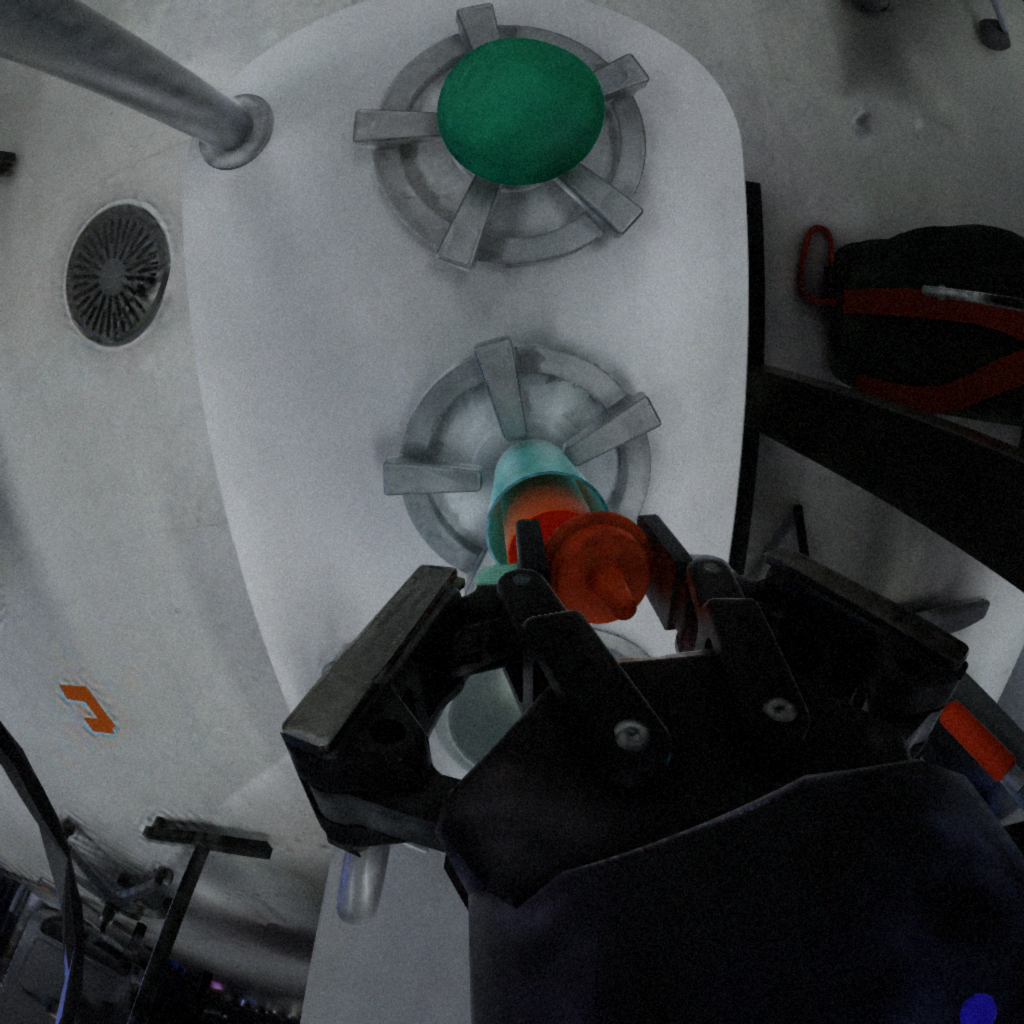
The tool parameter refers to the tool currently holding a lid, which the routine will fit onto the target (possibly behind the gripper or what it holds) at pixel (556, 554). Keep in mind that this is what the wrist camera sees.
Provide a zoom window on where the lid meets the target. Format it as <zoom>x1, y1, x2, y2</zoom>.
<zoom>410, 340, 710, 640</zoom>
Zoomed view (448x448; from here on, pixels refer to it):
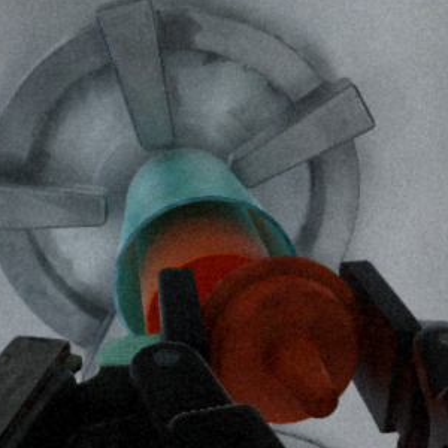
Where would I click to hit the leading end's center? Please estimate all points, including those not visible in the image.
(277, 339)
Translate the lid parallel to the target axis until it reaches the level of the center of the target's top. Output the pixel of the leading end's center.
(254, 283)
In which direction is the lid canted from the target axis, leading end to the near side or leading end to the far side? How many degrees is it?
far side, 6°
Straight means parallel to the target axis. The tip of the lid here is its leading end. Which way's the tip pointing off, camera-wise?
Away from the camera.
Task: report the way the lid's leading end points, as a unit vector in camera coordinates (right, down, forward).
[-0.11, -0.26, 0.96]
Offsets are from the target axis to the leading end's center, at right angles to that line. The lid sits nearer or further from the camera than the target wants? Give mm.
Nearer, 6.2 mm.
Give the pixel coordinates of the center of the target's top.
(218, 320)
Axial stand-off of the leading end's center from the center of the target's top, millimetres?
27.3 mm
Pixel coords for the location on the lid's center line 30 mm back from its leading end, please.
(322, 403)
